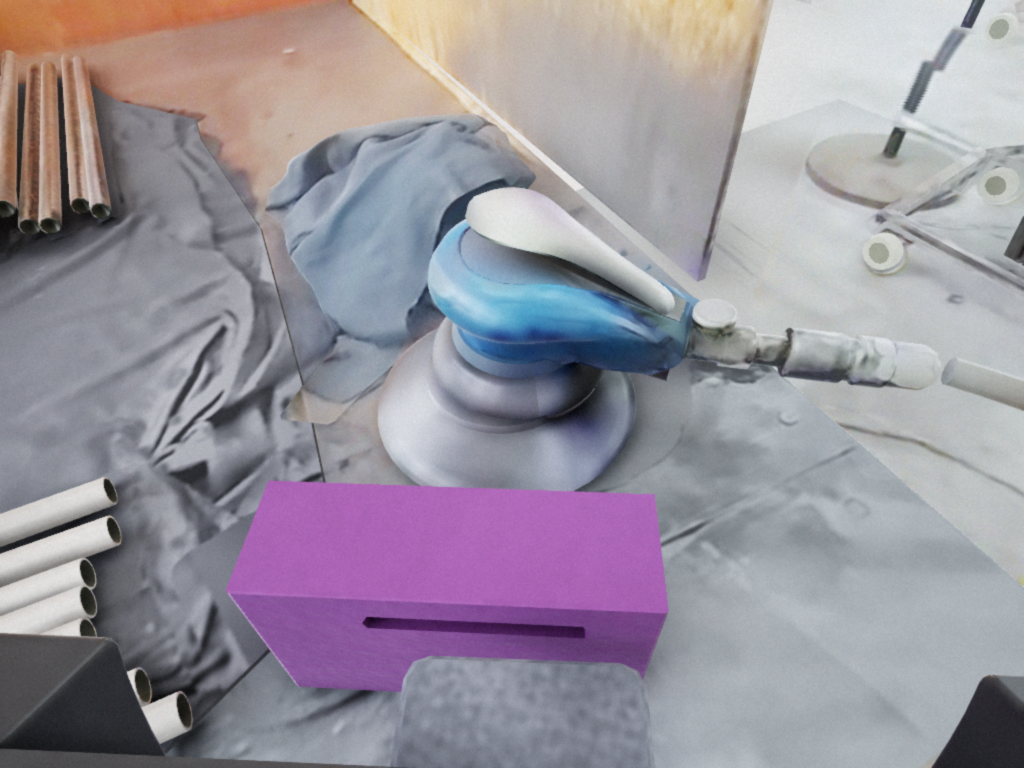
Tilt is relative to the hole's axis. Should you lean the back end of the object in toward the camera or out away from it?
away

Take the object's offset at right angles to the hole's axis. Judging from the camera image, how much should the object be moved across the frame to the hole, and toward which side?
13.7 mm toward the left

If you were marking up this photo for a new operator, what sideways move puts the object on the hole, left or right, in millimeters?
Left, 13.7 mm

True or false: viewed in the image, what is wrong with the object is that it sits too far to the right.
True

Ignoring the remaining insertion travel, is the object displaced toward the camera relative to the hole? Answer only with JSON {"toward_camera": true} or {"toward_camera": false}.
{"toward_camera": true}

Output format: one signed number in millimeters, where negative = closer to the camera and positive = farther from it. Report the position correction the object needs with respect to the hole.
7.4

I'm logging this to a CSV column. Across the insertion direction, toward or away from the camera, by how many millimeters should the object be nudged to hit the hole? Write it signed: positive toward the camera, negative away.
-7.4
